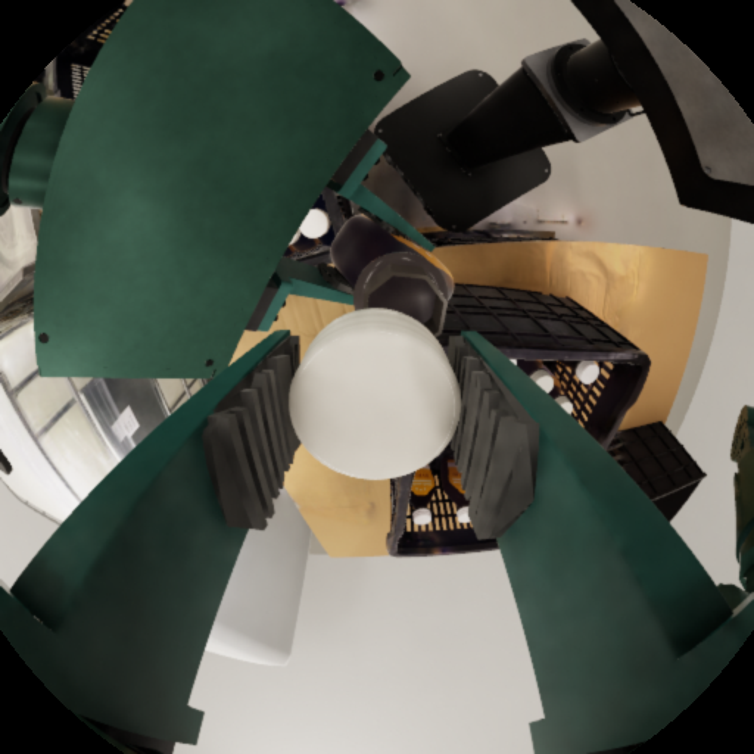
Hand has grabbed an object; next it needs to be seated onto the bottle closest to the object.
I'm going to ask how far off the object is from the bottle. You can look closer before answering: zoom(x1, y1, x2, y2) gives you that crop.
zoom(260, 210, 500, 450)
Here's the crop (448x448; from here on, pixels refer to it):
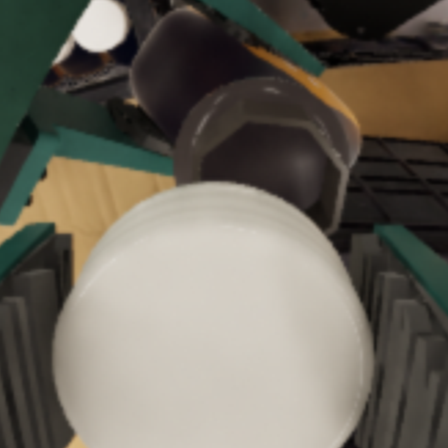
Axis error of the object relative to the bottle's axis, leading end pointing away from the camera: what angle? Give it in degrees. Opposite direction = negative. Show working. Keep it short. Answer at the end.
If it were straight, the object would be seen about 31° from end-on
It's seen about 24° from end-on
Its tail end leans 31 - 24 = 7° nearer to the camera, so its leading end points further from the camera
Answer: 7
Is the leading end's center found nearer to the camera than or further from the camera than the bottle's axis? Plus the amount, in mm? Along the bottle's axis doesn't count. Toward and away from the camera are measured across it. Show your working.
Leading end at (214, 313), bottle at (269, 192)
Gap along the axis ≈ 36.1 mm
Pushed straight on, it lands at (217, 216)
Its miss has a component of 19.8 px further from the camera
Scale that way ≈ 4.88 px/mm
Offset = 19.8 / 4.88 = 4.1 mm
Answer: further, 4.1 mm
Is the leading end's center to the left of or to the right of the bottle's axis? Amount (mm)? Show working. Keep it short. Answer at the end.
Leading end at (214, 313), bottle at (269, 192)
Gap along the axis ≈ 36.1 mm
Pushed straight on, it lands at (217, 216)
Its miss has a component of 54.0 px to the left
Scale that way ≈ 5.24 px/mm
Offset = 54.0 / 5.24 = 10.3 mm
Answer: left, 10.3 mm
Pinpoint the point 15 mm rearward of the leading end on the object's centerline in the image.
(213, 367)
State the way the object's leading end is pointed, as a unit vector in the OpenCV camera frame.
[0.00, -0.40, 0.92]
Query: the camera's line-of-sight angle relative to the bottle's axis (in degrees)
20°
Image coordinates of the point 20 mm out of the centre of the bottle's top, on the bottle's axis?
(278, 234)
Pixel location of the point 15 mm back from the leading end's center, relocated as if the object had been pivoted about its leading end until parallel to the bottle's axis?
(212, 380)
